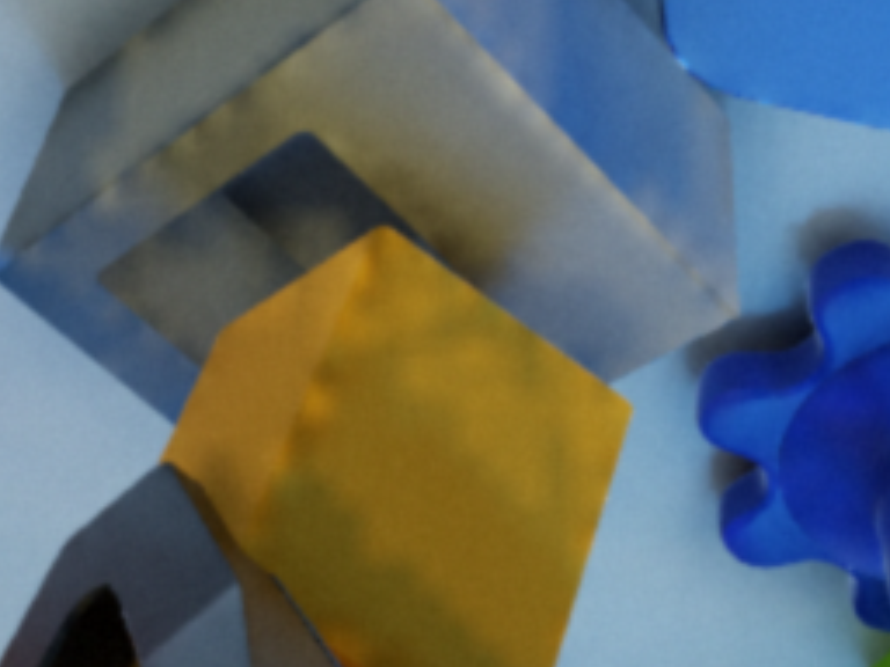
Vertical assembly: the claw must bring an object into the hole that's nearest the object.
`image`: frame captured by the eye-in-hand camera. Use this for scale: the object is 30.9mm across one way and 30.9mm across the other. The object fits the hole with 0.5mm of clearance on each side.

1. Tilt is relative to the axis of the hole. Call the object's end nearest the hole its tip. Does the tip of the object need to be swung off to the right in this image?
No.

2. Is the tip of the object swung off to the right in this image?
Yes.

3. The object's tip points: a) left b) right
b

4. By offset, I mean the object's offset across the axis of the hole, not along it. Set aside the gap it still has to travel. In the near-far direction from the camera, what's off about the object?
It's too near the camera.

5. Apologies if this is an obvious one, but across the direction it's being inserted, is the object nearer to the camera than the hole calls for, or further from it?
nearer

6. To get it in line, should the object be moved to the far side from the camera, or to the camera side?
To the far side from the camera, 5.7 mm.

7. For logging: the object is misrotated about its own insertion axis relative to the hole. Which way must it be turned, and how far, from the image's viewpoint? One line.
clockwise 10 degrees

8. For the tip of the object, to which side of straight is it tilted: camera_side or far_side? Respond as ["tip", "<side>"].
["tip", "camera_side"]

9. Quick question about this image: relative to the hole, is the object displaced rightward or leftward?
It's displaced rightward.

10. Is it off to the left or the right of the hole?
right
